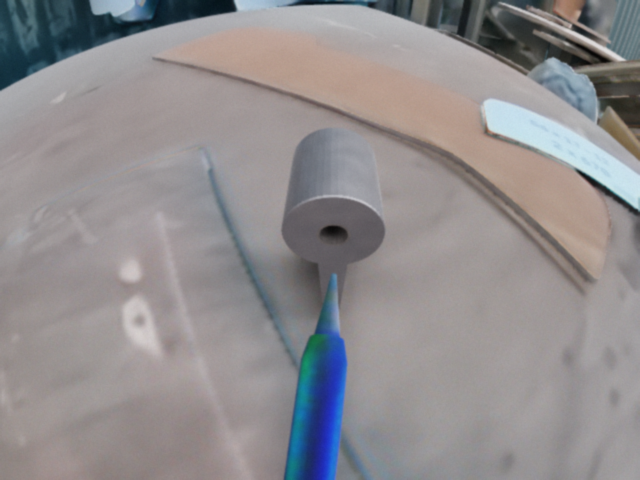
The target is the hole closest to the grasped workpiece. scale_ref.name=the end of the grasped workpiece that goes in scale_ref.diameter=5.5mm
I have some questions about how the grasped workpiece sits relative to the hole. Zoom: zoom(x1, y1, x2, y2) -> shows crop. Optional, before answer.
zoom(260, 190, 430, 360)
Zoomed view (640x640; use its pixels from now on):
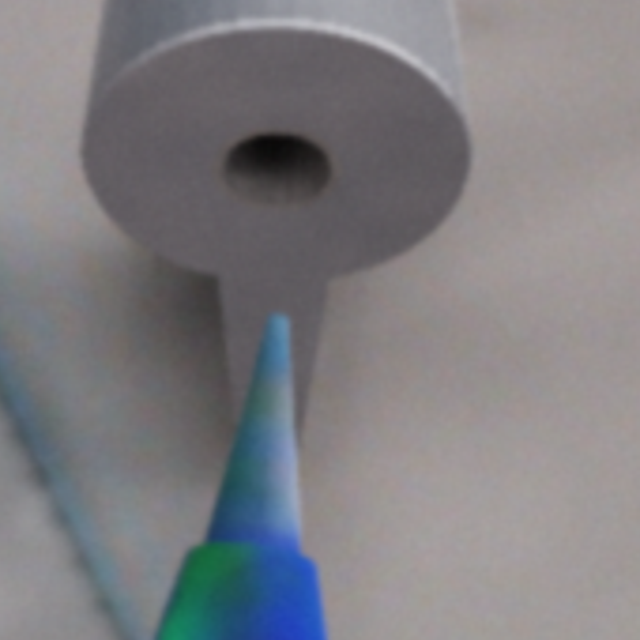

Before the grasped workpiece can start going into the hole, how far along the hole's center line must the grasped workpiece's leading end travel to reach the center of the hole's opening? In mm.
12.3 mm

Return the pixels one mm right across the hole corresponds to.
12.9

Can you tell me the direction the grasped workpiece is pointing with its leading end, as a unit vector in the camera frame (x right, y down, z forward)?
[0.11, -0.82, 0.56]

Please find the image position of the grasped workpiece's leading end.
[277, 319]

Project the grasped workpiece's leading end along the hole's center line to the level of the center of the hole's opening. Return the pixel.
[278, 189]

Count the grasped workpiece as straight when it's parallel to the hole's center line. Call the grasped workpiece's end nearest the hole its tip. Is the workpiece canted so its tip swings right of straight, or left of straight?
Right

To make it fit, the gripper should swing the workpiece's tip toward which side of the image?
Left

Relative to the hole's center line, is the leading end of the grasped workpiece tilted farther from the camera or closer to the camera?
closer

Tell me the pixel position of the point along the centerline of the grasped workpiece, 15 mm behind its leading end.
[256, 514]

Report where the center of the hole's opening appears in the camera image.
[276, 170]

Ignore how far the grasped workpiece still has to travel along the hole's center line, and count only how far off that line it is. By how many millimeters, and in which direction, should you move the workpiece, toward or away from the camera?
2.3 mm toward the camera

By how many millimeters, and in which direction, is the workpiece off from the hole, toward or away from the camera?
2.3 mm away from the camera

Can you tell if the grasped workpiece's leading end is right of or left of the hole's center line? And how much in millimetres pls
0.2 mm right

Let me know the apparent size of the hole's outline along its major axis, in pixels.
109

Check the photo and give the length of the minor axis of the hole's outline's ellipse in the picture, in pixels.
71

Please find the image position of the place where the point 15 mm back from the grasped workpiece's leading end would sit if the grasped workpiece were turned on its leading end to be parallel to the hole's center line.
[274, 507]

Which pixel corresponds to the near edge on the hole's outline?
[277, 133]
